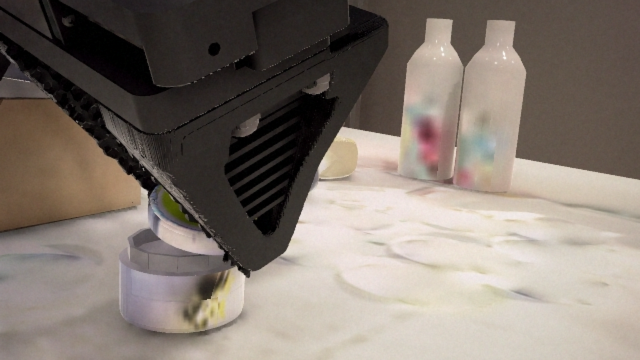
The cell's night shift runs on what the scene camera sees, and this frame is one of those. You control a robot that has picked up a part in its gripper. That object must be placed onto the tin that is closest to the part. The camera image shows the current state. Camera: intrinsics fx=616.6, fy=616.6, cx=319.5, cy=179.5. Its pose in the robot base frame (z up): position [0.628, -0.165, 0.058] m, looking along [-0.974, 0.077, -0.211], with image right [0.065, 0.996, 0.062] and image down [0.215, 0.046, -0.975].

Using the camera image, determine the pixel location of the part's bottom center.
x=216, y=217
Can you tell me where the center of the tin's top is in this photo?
x=183, y=238
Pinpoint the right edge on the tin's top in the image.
x=238, y=238
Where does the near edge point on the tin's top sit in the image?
x=181, y=257
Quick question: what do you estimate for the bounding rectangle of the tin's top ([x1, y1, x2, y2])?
[128, 223, 237, 256]
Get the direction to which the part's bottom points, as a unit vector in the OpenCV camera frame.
[-0.12, 0.86, 0.49]
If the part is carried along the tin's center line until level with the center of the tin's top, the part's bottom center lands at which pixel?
x=216, y=244
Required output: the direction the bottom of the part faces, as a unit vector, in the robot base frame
[-0.30, -0.05, -0.95]
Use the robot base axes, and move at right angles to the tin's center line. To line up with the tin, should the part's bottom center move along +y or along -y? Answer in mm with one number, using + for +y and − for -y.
-11.1
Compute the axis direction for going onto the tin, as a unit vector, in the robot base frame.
[0.00, 0.00, -1.00]
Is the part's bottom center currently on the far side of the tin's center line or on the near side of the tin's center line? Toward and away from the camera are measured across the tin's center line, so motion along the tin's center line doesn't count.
near side
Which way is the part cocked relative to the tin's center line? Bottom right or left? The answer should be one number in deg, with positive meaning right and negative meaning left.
-1
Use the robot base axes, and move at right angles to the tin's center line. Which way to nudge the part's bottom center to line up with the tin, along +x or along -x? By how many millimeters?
-x, 5.0 mm
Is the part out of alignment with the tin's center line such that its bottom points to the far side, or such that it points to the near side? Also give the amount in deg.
far side, 18 degrees
